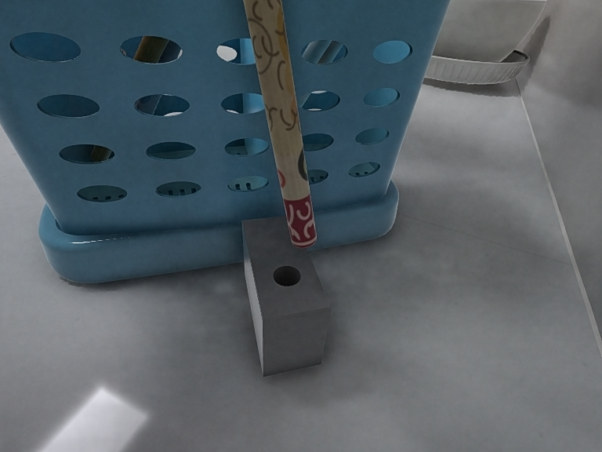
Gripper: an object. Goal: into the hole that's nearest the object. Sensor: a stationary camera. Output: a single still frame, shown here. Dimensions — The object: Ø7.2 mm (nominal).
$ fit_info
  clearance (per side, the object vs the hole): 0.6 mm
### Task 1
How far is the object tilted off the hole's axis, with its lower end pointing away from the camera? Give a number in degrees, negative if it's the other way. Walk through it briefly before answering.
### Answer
If it were straight, the object would be seen about 50° from end-on
It's seen about 55° from end-on
Its tail end leans 55 - 50 = 5° further from the camera, so its lower end points nearer to the camera
=> -5

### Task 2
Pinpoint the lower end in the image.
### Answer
(304, 242)

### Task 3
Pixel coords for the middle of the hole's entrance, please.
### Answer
(286, 275)

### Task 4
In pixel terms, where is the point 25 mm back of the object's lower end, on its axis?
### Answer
(290, 159)

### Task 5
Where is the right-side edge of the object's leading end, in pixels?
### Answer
(317, 240)

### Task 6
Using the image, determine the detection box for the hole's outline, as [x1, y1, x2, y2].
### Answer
[273, 266, 300, 286]

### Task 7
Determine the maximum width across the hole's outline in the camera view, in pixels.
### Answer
28

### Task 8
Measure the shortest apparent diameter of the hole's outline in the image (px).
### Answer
20

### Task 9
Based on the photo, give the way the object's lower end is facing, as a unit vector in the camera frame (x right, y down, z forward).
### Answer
[0.15, 0.84, 0.53]

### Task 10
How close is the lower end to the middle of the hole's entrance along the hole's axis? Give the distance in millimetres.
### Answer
13.0 mm

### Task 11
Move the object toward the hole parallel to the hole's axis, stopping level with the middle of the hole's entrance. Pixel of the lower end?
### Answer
(301, 274)
